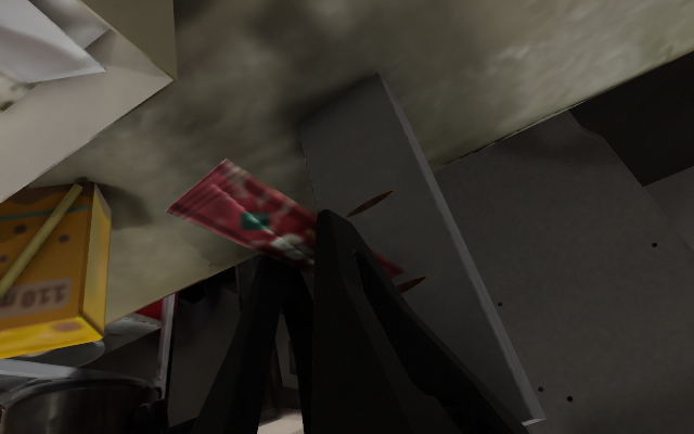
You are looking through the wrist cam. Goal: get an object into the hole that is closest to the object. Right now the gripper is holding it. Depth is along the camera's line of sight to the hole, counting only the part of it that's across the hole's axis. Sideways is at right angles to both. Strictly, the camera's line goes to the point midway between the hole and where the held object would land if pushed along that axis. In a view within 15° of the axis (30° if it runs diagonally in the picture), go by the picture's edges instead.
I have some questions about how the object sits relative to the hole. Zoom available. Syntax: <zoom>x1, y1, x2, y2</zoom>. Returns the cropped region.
<zoom>210, 110, 460, 360</zoom>
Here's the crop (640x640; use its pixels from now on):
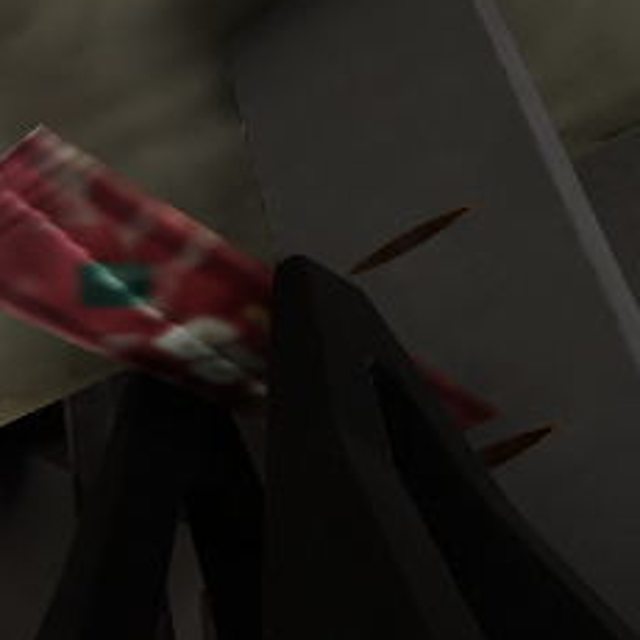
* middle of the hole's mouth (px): (480, 462)
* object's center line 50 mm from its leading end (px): (220, 331)
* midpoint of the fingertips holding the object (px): (244, 327)
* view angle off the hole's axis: 28 deg
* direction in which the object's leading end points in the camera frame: [0.58, 0.38, 0.72]
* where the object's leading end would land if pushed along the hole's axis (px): (465, 459)
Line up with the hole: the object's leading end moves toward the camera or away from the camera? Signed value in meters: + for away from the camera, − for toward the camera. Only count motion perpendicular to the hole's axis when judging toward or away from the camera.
-0.0026
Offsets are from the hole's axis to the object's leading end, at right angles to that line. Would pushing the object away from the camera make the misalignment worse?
Yes
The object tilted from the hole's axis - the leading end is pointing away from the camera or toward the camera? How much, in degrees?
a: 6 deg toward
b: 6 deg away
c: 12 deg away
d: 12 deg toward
a
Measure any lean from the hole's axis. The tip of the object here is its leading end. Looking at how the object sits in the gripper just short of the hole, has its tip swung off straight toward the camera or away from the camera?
Its tip has swung 6° toward the camera.
